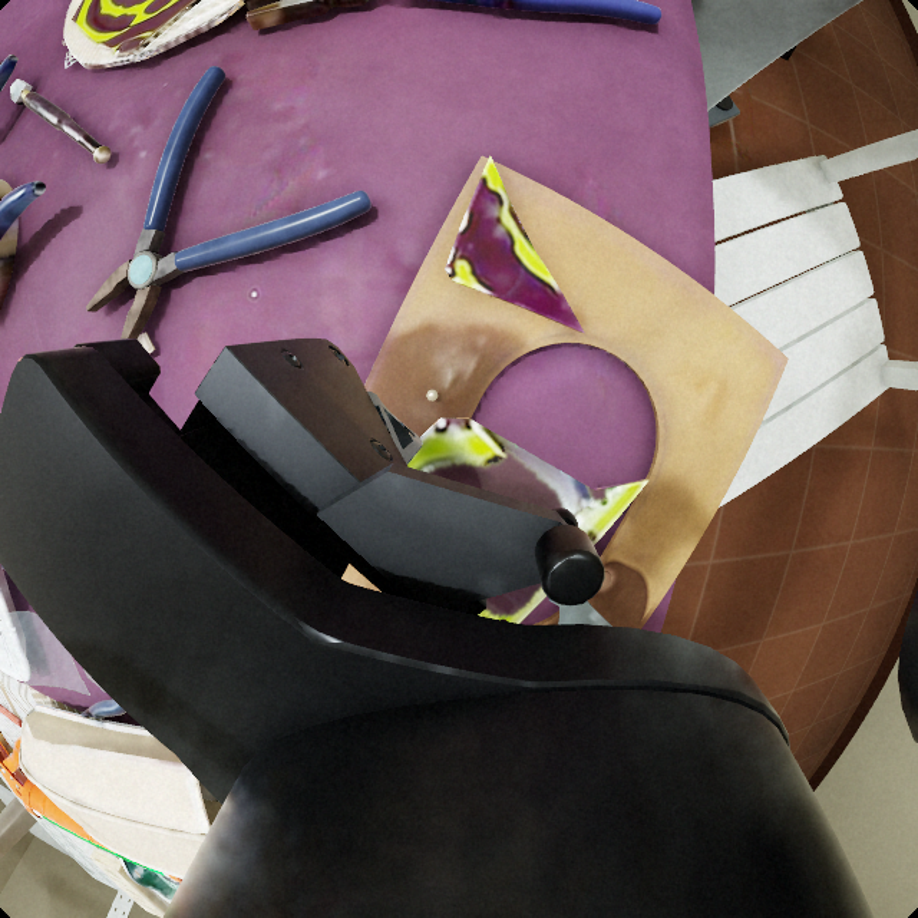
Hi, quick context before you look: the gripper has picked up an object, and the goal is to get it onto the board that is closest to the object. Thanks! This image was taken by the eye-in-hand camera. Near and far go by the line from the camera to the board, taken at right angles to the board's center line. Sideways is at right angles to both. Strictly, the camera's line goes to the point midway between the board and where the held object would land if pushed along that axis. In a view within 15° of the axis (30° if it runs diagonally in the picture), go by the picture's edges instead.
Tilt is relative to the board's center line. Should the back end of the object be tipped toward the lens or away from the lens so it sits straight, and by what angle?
Away from the lens, 4°

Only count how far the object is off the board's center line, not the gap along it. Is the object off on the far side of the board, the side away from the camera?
No

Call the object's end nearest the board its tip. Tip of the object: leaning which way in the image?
Left

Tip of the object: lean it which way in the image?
Right

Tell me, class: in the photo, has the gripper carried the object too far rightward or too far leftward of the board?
It has carried it too far leftward.
